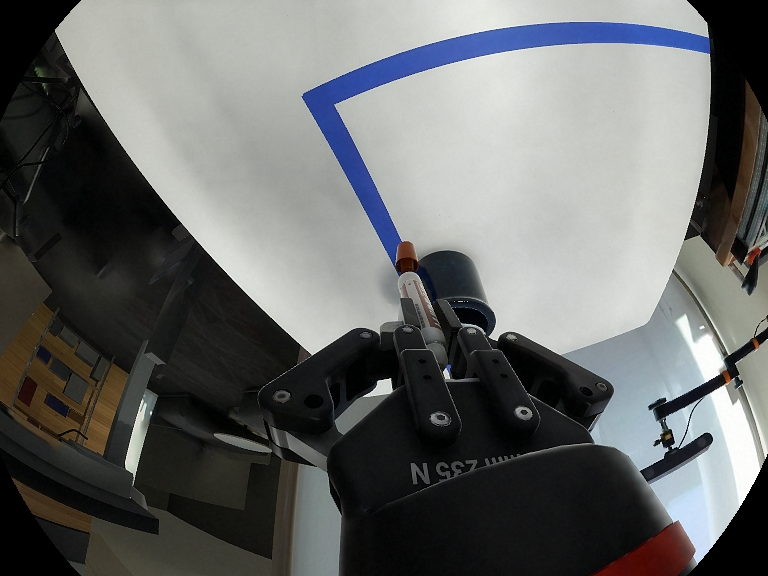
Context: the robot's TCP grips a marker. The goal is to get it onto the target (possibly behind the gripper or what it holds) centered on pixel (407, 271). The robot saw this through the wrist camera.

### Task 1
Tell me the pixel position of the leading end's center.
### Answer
x=409, y=282
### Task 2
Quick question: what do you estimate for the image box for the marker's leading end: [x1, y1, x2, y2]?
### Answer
[397, 271, 420, 292]
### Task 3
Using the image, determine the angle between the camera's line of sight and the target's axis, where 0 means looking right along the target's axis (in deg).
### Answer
43 deg
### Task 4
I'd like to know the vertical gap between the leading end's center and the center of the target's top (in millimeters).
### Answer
6 mm
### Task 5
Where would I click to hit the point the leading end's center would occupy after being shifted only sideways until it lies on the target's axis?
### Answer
x=407, y=276
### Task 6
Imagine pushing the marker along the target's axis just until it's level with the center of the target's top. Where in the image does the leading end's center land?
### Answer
x=408, y=277
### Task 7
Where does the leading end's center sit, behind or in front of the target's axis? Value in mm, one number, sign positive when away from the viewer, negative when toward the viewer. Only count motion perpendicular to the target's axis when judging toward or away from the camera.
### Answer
+7
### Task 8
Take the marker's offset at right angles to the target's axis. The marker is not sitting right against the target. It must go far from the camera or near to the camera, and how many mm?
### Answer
Near to the camera, by 7 mm.
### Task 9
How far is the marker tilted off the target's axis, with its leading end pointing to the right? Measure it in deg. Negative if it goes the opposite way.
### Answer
-6
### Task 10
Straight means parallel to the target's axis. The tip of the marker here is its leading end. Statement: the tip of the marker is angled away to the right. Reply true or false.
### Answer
false
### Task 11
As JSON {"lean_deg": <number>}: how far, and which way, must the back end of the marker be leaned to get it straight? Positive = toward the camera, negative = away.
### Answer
{"lean_deg": -23}
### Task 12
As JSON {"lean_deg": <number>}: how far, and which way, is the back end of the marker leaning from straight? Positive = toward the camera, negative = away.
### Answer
{"lean_deg": 23}
